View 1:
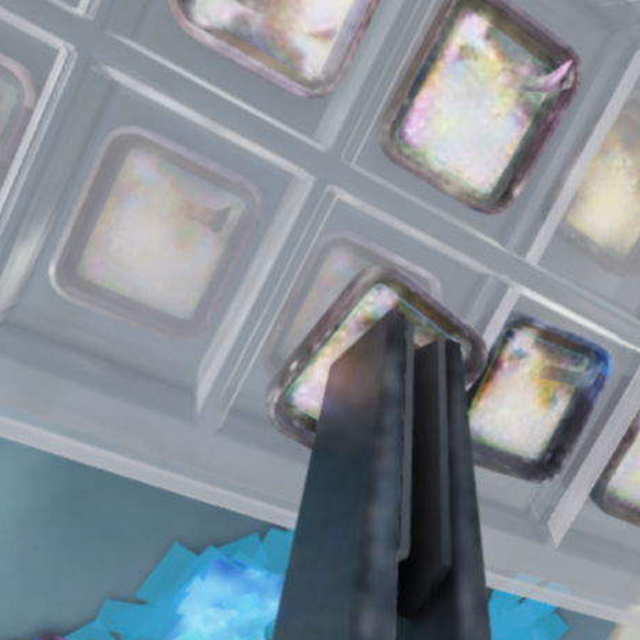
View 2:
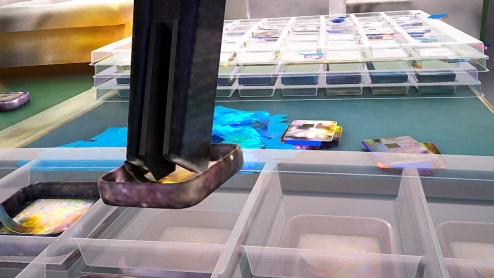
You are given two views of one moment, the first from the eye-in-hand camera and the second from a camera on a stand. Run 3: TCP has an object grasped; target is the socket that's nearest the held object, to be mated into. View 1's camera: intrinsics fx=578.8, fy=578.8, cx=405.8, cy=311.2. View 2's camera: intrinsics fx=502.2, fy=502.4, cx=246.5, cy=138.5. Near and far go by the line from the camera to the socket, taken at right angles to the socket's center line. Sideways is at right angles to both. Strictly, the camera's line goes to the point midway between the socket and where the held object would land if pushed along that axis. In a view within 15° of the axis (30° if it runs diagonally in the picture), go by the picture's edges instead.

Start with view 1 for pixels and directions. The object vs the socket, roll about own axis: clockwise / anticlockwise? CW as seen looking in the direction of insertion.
Clockwise
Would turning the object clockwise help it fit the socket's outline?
No.
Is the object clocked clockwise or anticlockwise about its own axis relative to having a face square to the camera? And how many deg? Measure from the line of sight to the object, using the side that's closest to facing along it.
22.2° anticlockwise
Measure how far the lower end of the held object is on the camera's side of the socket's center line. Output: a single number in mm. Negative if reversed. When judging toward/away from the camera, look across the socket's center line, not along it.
-3
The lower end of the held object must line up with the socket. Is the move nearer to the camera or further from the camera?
Nearer
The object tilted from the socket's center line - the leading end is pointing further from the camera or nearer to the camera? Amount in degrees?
5.9° nearer
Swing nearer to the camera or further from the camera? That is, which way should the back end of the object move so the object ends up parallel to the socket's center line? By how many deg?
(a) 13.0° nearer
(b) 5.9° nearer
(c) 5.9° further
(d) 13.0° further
b
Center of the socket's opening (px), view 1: [367, 352]
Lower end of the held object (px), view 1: [373, 367]
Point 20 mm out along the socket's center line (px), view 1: [384, 381]
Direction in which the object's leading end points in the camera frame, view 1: [-0.30, -0.33, 0.90]
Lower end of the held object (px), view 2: [177, 184]
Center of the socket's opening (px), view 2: [181, 195]
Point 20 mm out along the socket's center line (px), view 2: [176, 142]
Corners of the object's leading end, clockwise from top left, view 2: [94, 207], [165, 164], [249, 165], [192, 212]
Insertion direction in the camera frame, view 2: [0.05, 0.95, 0.32]
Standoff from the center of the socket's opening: 3 mm
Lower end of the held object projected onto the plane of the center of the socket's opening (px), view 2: [177, 192]
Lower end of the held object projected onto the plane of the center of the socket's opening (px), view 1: [371, 363]
